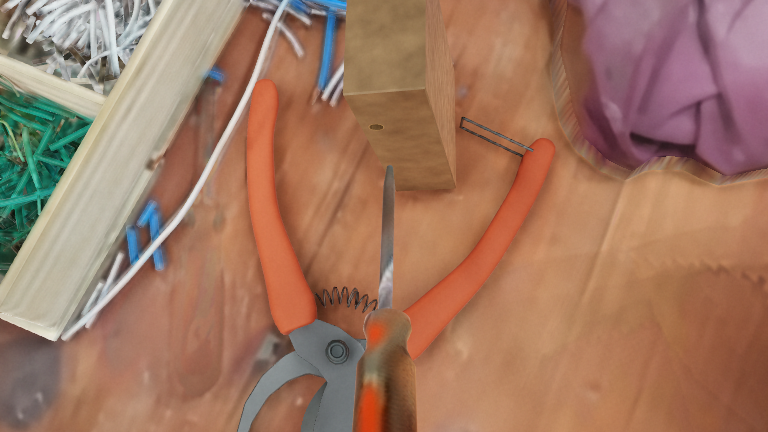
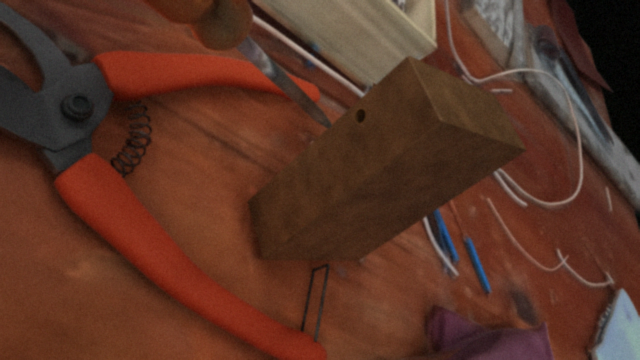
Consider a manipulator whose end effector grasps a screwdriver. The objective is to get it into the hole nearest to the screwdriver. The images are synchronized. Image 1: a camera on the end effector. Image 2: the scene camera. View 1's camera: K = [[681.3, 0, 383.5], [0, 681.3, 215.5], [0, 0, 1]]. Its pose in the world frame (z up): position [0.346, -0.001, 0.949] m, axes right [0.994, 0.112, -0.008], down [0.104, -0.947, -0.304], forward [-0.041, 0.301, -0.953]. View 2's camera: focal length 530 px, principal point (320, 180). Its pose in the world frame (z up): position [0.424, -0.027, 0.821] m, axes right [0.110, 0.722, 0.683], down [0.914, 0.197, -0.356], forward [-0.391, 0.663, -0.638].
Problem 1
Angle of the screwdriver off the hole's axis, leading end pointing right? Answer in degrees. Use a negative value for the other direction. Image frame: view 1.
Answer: 1

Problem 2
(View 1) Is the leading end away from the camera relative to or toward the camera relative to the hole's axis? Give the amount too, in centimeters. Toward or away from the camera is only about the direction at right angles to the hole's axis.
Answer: Away, 0.31 cm

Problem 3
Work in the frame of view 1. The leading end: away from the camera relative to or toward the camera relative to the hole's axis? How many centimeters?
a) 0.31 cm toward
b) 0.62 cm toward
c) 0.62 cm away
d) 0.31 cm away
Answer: d

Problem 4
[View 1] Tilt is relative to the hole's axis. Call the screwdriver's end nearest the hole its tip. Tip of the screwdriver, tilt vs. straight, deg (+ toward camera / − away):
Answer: -24°

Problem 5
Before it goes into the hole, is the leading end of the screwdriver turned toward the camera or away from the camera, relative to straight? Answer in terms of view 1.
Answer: away
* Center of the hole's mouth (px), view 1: (376, 127)
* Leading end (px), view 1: (389, 167)
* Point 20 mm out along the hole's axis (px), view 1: (375, 177)
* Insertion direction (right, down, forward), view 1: [0.02, -0.95, 0.30]
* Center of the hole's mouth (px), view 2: (360, 115)
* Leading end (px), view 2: (328, 125)
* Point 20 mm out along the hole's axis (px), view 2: (321, 104)
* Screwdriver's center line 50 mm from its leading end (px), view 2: (259, 60)
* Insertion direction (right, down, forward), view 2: [0.71, 0.11, 0.70]
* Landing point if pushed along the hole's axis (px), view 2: (356, 132)
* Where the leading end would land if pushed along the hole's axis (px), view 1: (390, 131)

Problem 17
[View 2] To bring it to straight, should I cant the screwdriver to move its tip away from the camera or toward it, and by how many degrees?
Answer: Tip toward the camera, 19°

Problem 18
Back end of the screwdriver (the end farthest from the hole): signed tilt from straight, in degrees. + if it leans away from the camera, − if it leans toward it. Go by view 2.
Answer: -19°
